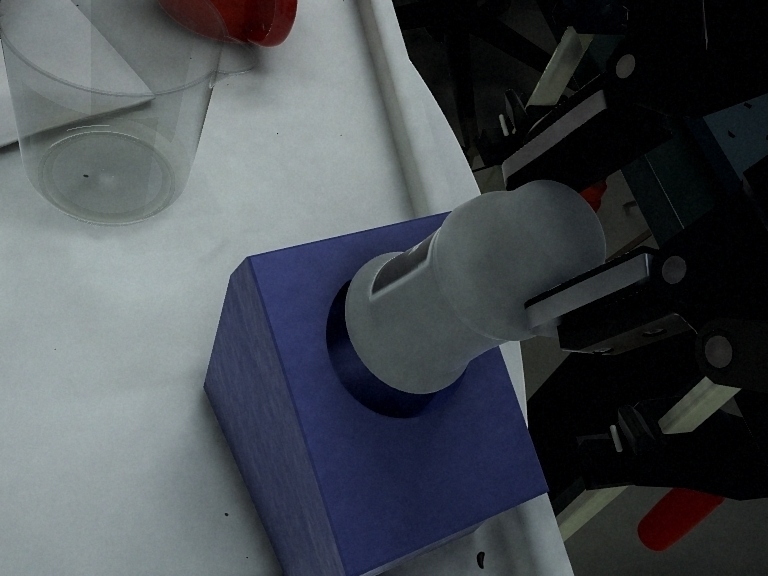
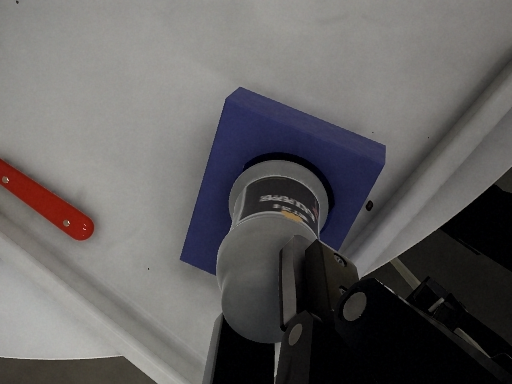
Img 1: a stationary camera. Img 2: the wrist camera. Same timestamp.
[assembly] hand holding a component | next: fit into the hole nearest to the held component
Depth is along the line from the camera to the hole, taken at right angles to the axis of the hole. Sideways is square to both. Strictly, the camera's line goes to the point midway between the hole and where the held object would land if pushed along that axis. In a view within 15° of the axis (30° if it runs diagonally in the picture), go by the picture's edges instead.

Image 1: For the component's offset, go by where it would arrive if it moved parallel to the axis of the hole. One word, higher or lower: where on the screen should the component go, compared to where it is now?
lower

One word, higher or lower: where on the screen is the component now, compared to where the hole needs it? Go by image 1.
higher

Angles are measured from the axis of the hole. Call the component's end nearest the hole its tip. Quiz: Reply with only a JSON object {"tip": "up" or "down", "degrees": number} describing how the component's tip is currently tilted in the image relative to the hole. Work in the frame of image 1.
{"tip": "down", "degrees": 3}

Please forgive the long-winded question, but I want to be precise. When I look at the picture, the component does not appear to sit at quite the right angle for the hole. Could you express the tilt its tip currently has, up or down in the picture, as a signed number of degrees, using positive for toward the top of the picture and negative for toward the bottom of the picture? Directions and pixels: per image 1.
-3°

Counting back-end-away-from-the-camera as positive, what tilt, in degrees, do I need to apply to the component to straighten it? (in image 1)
-9 degrees

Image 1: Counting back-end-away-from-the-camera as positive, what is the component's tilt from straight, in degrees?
9 degrees

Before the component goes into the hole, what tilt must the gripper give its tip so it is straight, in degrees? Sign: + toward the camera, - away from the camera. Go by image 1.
-9°
